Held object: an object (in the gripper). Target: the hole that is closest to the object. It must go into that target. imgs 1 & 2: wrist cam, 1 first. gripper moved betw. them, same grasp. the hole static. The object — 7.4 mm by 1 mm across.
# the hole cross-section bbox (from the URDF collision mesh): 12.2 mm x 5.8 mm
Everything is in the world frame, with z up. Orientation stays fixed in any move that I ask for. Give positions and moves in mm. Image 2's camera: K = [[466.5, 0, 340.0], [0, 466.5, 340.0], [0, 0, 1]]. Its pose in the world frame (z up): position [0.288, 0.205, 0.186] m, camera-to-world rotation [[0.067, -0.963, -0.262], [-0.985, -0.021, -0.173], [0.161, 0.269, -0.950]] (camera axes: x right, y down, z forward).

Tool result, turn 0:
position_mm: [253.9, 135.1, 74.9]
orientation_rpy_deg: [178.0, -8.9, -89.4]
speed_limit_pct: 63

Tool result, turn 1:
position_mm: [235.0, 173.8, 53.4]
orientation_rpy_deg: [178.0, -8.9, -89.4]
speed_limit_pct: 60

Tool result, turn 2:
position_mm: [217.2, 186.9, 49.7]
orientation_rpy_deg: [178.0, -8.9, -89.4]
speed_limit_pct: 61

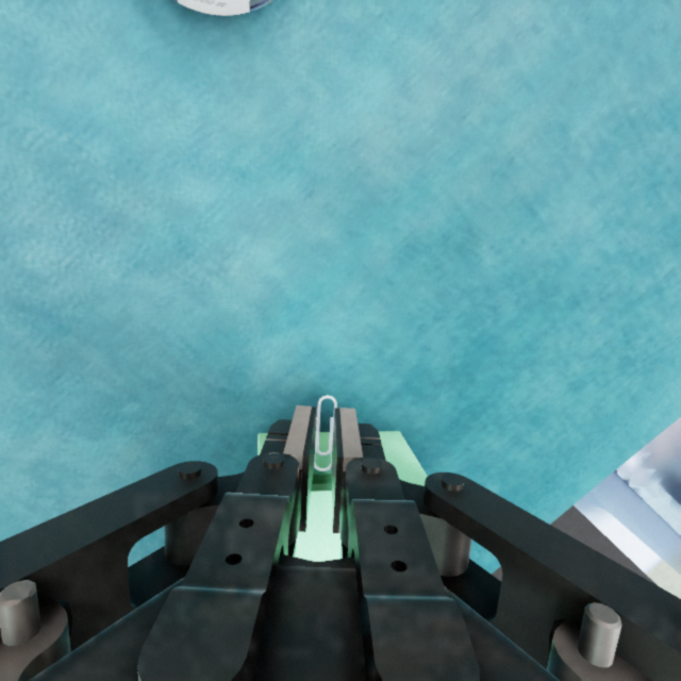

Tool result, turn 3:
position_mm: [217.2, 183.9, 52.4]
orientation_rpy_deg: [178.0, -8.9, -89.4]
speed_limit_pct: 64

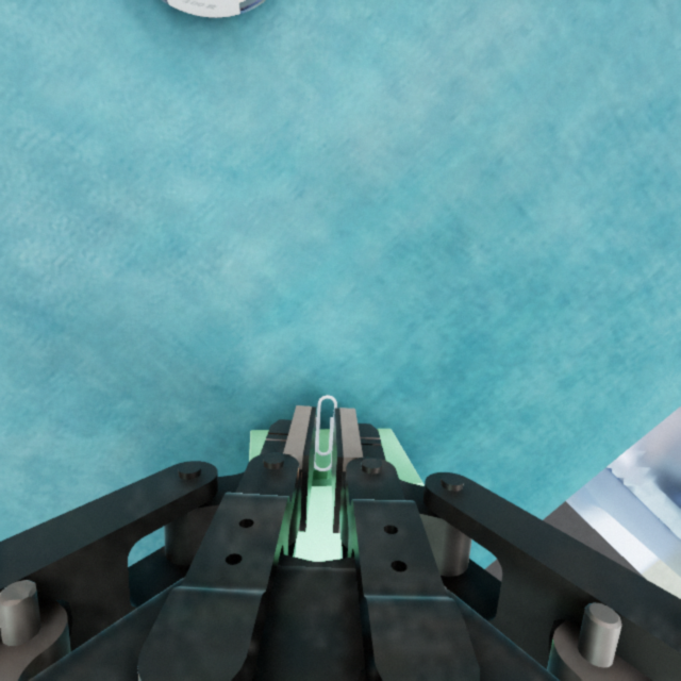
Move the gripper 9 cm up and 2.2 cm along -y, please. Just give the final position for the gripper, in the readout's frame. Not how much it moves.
[217.2, 161.9, 142.4]
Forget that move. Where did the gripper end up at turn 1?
[235.0, 173.8, 53.4]
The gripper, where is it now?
[217.2, 183.9, 52.4]
